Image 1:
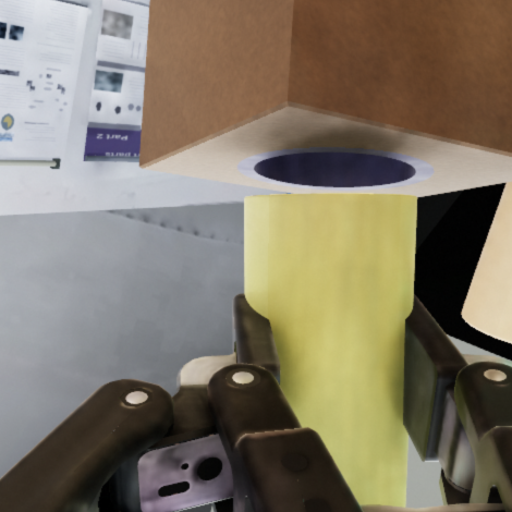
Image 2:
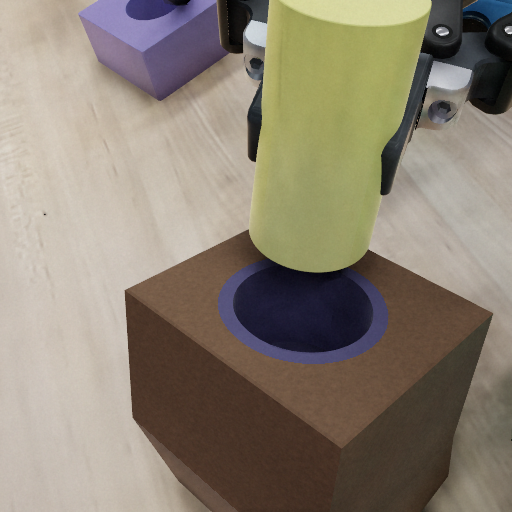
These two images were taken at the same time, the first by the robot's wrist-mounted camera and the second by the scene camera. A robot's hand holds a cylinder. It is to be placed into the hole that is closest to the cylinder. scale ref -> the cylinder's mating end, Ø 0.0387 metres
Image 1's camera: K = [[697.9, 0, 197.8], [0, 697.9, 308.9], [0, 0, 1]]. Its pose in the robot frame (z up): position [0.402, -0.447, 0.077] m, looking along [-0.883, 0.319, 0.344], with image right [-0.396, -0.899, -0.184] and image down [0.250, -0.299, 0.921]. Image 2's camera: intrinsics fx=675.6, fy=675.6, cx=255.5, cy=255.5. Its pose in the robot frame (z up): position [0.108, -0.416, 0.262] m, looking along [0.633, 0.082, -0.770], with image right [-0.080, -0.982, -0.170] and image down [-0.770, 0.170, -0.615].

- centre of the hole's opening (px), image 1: (333, 171)
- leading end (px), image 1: (328, 196)
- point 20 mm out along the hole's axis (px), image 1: (328, 249)
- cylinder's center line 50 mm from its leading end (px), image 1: (322, 414)
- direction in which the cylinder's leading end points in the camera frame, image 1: [0.00, -0.99, -0.12]
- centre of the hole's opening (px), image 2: (303, 304)
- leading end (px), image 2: (309, 230)
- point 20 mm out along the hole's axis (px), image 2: (310, 246)
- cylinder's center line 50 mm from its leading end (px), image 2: (334, 85)
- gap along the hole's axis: 10.7 mm
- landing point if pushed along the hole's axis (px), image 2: (306, 259)
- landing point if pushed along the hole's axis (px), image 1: (331, 148)

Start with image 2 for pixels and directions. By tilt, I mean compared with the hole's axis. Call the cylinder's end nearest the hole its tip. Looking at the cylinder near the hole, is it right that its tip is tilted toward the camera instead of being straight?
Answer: No

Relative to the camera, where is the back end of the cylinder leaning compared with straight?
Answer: Toward the camera

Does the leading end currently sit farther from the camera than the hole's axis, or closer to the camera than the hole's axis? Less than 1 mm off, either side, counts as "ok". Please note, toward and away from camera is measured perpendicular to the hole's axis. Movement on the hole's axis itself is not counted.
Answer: farther

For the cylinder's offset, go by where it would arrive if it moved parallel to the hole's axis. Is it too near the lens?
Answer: No

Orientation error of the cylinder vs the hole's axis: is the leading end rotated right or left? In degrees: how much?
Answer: left, 2°

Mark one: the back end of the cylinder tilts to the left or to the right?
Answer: right

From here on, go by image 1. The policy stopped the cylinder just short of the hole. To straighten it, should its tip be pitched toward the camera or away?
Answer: Its tip should be pitched away from the camera.

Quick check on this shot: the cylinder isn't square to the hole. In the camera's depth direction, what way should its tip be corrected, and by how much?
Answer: Away from the camera, 8°

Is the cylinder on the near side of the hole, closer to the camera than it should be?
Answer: Yes
